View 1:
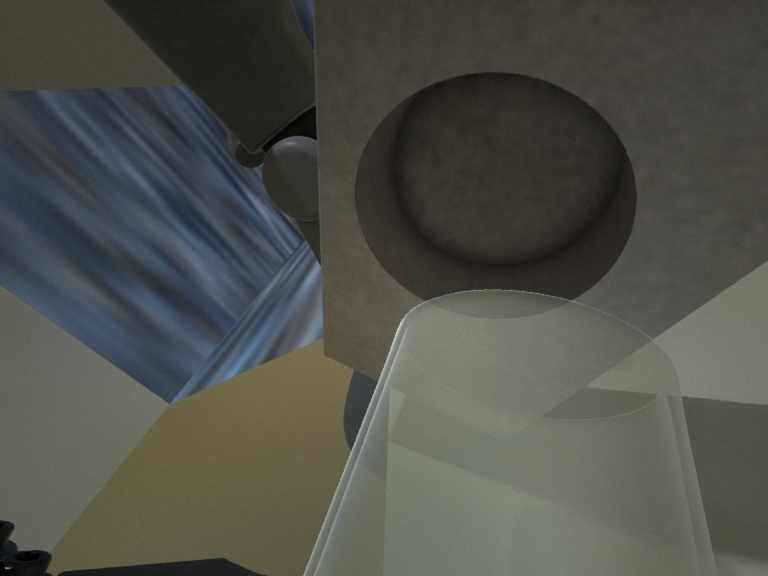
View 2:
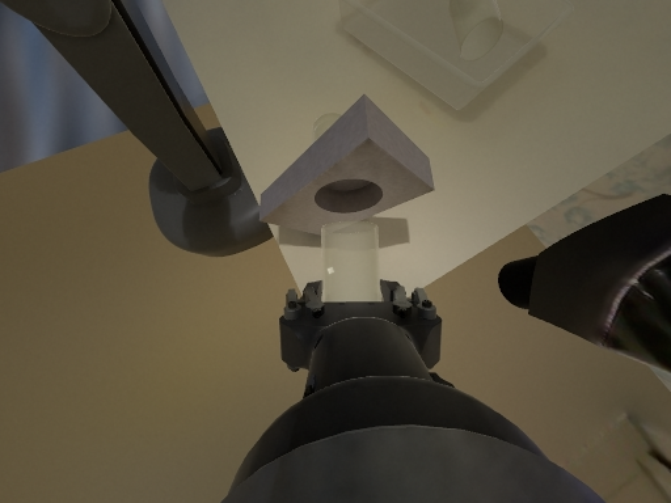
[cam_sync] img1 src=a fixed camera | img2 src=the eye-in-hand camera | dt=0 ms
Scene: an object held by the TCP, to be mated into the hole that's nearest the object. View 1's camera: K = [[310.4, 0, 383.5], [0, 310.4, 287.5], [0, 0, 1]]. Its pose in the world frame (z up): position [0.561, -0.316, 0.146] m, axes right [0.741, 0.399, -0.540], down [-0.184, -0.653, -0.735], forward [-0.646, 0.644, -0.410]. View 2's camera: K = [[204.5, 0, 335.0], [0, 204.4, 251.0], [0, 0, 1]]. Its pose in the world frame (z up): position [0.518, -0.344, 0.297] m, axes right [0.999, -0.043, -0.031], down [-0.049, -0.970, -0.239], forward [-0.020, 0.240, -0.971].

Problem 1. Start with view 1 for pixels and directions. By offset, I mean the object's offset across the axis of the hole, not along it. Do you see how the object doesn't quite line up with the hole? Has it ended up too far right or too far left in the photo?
It's ended up too far right.

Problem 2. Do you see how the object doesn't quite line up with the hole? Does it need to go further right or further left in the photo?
It needs to go further left.
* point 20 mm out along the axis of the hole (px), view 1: [450, 276]

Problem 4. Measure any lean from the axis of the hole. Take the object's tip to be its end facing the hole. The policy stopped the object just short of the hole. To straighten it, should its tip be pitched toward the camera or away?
Its tip should be pitched away from the camera.

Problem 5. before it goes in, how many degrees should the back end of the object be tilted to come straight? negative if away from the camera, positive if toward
+7.2°
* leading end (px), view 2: [349, 228]
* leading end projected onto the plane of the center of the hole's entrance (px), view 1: [520, 317]

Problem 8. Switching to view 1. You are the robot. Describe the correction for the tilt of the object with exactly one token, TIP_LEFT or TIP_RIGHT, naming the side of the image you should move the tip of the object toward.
TIP_RIGHT

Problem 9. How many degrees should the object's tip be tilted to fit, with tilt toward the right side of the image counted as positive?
2.7°
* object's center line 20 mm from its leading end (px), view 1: [502, 447]
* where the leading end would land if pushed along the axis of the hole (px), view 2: [348, 212]
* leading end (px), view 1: [512, 367]
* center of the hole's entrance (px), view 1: [470, 227]
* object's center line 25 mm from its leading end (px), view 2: [349, 250]
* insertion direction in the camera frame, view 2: [-0.04, -0.97, 0.24]
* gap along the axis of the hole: 18 mm

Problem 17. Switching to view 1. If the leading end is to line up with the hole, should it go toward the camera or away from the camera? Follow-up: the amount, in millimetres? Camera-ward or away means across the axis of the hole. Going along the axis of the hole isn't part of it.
27 mm toward

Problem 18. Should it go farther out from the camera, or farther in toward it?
Farther in toward the camera, 27 mm.
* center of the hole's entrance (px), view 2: [348, 198]
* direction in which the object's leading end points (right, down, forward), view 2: [-0.02, -0.99, 0.11]

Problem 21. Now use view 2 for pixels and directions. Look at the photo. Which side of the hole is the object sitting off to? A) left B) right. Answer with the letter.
A

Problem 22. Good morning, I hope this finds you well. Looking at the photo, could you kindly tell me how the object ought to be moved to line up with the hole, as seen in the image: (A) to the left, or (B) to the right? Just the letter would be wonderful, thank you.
B

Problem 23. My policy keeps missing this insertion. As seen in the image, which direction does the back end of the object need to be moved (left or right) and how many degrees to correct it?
Right, 2.0 degrees

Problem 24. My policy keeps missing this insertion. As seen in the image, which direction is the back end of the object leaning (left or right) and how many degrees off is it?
Left, 2.0 degrees
